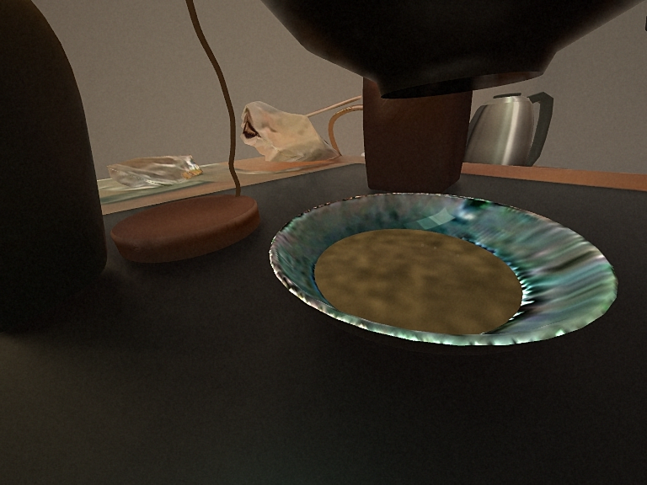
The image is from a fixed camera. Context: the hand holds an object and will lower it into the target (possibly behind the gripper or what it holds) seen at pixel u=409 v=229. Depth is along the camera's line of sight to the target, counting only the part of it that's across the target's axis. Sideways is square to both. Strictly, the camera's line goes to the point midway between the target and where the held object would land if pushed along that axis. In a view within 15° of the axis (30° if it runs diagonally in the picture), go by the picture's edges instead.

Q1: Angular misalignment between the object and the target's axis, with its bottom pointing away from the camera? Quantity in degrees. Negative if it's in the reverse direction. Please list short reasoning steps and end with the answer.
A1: If it were straight, the object would be seen about 94° from end-on
It's seen about 95° from end-on
Its rear end leans 95 - 94 = 1° farther from the camera, so its bottom points closer to the camera
Answer: -1
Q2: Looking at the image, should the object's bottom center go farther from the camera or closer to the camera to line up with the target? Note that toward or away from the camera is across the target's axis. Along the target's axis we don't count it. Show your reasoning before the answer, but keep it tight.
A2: Bottom at (451, 88), target at (409, 229)
Gap along the axis ≈ 35.6 mm
Pushed straight in, it lands at (431, 242)
Its miss has a component of 10.2 px closer to the camera
Scale that way ≈ 1.43 px/mm
Offset = 10.2 / 1.43 = 7.1 mm
Answer: Farther
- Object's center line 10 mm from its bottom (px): (459, 26)
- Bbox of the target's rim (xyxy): [277, 194, 602, 330]
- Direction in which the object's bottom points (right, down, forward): [0.09, 0.90, 0.42]
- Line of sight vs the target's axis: 67 deg
